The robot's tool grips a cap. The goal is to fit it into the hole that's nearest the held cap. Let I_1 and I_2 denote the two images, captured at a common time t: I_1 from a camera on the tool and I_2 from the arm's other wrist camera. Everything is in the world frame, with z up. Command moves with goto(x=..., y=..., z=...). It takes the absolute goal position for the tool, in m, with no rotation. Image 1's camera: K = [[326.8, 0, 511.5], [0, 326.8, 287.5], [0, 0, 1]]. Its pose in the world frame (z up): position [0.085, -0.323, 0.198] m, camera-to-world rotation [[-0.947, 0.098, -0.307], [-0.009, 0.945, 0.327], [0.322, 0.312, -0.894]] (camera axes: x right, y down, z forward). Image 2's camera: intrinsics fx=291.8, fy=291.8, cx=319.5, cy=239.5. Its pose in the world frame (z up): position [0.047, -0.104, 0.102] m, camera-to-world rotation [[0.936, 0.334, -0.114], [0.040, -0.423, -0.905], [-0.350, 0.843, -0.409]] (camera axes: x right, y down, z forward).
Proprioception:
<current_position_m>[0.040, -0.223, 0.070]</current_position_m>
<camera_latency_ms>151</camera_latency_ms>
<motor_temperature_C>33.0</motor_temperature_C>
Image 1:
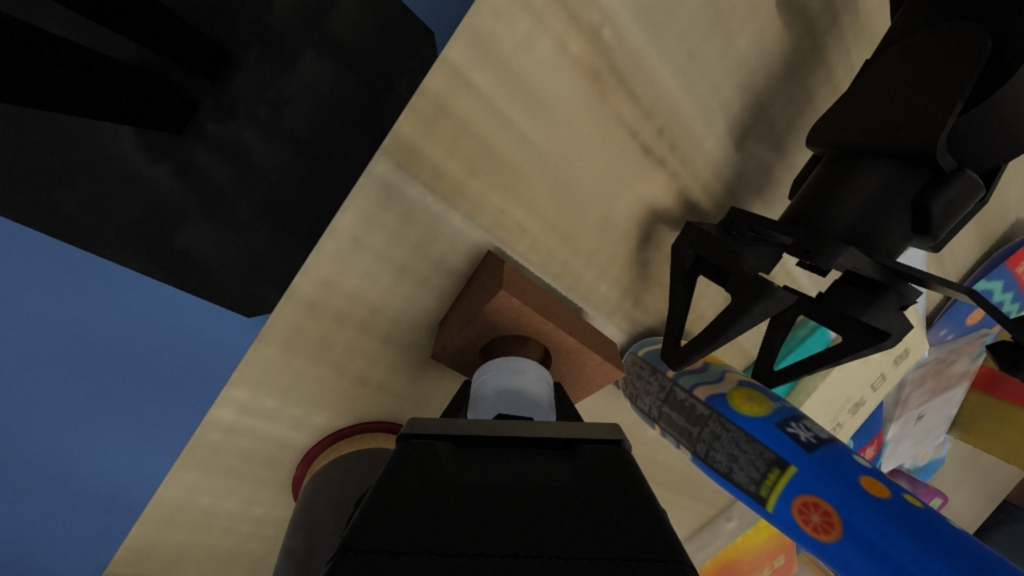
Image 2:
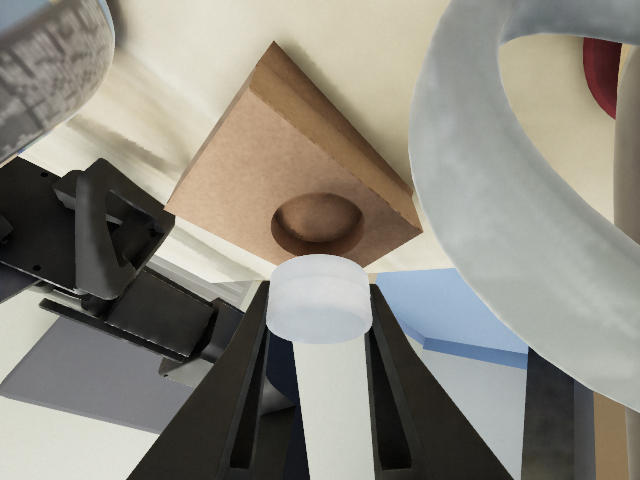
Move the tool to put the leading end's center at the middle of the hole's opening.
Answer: goto(x=0.031, y=-0.222, z=0.048)
